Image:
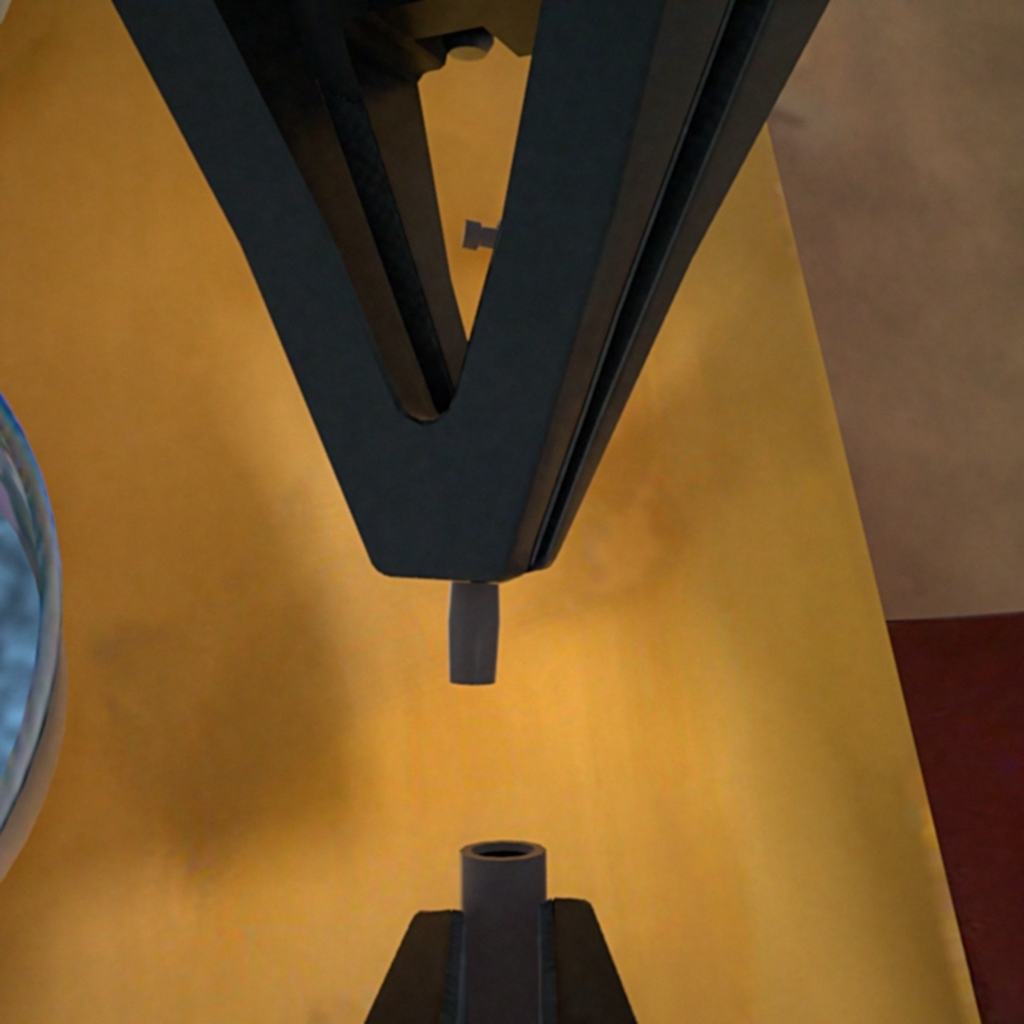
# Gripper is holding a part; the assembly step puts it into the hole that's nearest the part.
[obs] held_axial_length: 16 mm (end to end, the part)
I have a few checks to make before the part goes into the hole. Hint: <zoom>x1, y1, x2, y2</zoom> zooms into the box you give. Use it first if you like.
<zoom>260, 440, 740, 920</zoom>
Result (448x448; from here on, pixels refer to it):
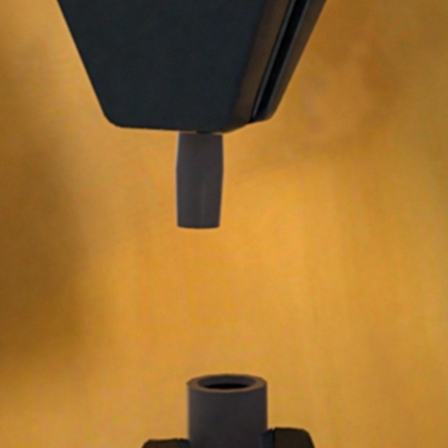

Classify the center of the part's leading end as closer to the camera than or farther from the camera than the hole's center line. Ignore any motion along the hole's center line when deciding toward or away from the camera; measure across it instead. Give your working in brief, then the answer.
Leading end at [198, 226], hole at [226, 383]
Gap along the axis ≈ 16.4 mm
Pushed straight in, it lands at [197, 386]
Its miss has a component of 3.2 px closer to the camera
Scale that way ≈ 2.12 px/mm
Offset = 3.2 / 2.12 = 1.5 mm
Final answer: closer

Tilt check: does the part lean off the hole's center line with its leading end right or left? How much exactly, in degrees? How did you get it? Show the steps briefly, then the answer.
Leading end at [198, 226]
10 mm back along its center line: [200, 131]
If it were straight, that would be at [199, 131]
The difference has a component of 1.4 px right
At about 9.45 px/mm, that's 1.4 / 9.45 = 0.1 mm
Its back end leans asin(0.1 / 10) = 1° that way, so its leading end points left
Final answer: left, 1°

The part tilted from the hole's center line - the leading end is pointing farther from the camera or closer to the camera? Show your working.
If it were straight, the part would be seen about 87° from end-on
It's seen about 82° from end-on
Its back end leans 87 - 82 = 5° closer to the camera, so its leading end points farther from the camera
Final answer: farther

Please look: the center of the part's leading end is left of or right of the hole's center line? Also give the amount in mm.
left, 3.0 mm

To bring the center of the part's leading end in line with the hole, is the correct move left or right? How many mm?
right, 3.0 mm

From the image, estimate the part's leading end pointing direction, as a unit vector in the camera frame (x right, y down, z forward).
[-0.02, 1.00, -0.02]

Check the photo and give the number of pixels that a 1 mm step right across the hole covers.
9.5

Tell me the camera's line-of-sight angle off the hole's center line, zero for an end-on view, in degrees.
78°
